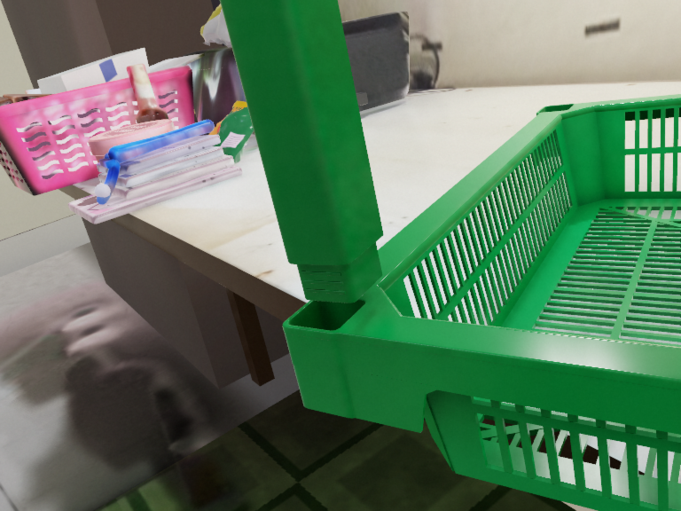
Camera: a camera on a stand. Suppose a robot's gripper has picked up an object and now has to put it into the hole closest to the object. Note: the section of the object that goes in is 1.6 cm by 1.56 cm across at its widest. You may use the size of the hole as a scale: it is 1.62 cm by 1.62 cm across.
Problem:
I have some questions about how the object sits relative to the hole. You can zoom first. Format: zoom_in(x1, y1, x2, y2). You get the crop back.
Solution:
zoom_in(190, 40, 480, 330)
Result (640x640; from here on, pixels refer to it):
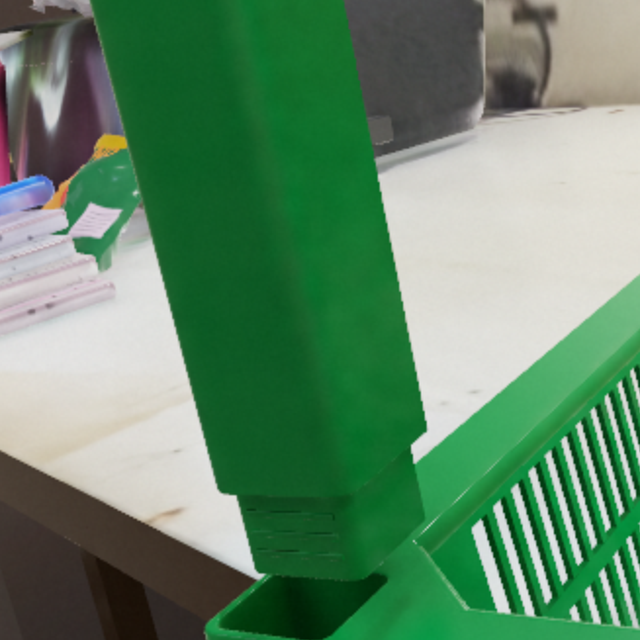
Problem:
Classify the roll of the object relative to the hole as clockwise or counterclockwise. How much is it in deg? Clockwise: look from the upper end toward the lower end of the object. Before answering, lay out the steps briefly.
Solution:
Across its lower end, its midline runs from (285, 544) to (395, 551)
Matched to the hole, that would run from (286, 543) to (395, 551)
So it's rolled about 1° counterclockwise
So: 1 degree counterclockwise
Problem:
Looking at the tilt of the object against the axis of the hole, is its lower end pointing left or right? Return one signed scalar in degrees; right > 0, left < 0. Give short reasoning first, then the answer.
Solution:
Lower end at (339, 547)
50 mm back along its center line: (241, 125)
If it were straight, that would be at (249, 123)
The difference has a component of 7.3 px left
At about 9.48 px/mm, that's 7.3 / 9.48 = 0.8 mm
Its upper end leans asin(0.8 / 50) = 1° that way, so its lower end points right
So: 1
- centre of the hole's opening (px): (303, 602)
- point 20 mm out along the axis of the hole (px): (268, 449)
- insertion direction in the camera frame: [0.19, 0.91, 0.36]
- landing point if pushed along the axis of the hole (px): (348, 593)
